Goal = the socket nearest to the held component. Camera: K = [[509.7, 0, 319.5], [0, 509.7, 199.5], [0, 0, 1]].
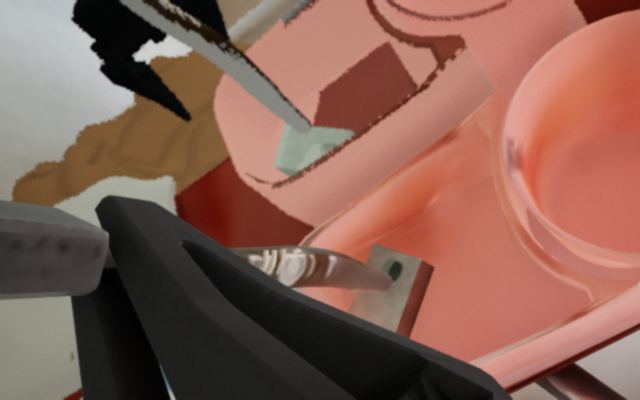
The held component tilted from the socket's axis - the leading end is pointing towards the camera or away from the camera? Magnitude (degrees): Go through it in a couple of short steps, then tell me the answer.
If it were straight, the held component would be seen about 18° from end-on
It's seen about 16° from end-on
Its tail end leans 18 - 16 = 2° towards the camera, so its leading end points away from the camera
Answer: Away, 2°
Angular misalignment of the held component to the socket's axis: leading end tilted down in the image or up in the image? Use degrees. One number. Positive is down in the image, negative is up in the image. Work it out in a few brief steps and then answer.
Leading end at x=383, y=282
50 mm back along its center line: x=344, y=279
If it were straight, that would be at x=340, y=268
The difference has a component of 9.1 px down in the image
At about 2.9 px/mm, that's 9.1 / 2.9 = 3.1 mm
Its tail end leans asin(3.1 / 50) = 4° that way, so its leading end points up in the image
Answer: -4
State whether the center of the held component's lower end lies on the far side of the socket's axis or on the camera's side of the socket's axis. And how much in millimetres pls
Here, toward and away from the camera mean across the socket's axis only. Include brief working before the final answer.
Leading end at x=383, y=282, socket at x=391, y=269
Gap along the axis ≈ 18.6 mm
Pushed straight in, it lands at x=395, y=285
Its miss has a component of 9.4 px towards the camera
Scale that way ≈ 2.07 px/mm
Offset = 9.4 / 2.07 = 4.5 mm
Answer: Camera's side, 4.5 mm
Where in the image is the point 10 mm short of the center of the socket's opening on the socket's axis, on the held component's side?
x=385, y=267
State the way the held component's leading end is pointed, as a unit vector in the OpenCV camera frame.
[0.39, 0.17, 0.91]
